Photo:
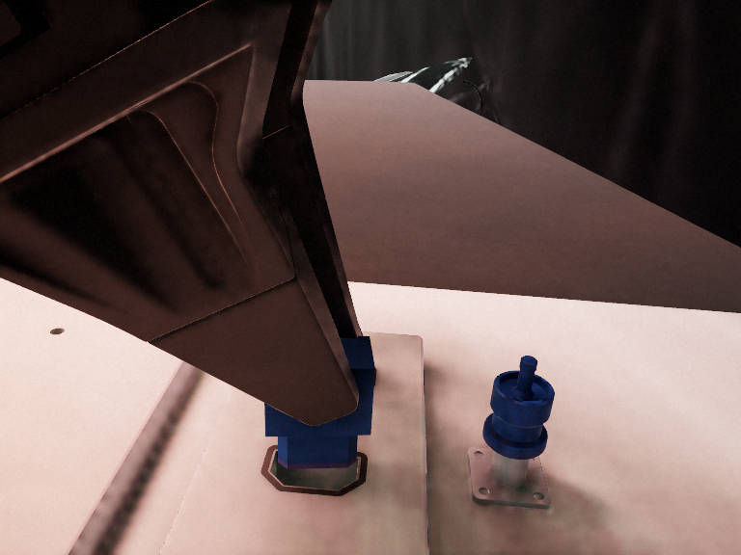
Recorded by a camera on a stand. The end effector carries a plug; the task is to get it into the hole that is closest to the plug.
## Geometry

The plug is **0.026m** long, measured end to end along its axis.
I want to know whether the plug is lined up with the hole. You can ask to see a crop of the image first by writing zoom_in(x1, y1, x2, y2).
zoom_in(230, 375, 410, 555)
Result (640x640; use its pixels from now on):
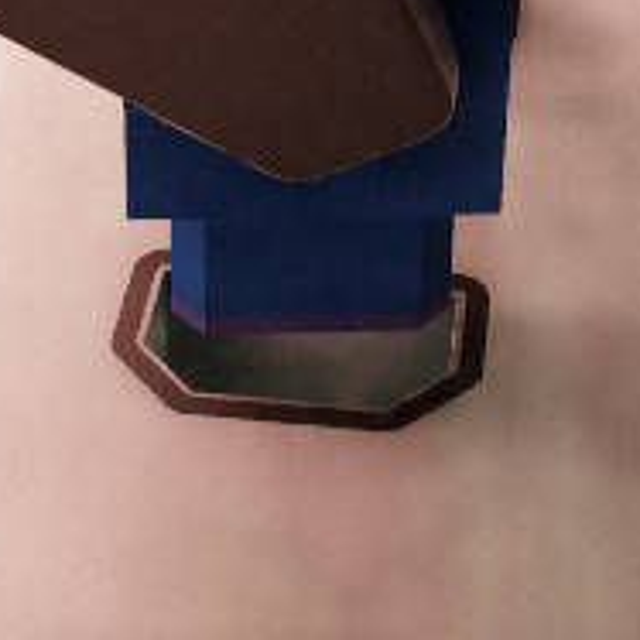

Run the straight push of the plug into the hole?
Yes. It's lined up and straight, so slide it straight in.

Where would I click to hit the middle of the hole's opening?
[300, 338]

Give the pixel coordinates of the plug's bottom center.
[311, 286]

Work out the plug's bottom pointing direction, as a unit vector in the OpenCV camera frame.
[-0.05, 0.90, 0.43]

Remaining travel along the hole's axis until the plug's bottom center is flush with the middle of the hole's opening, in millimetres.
4 mm

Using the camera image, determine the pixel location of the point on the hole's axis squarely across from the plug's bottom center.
[301, 291]

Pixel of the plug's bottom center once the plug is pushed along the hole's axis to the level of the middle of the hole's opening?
[309, 333]
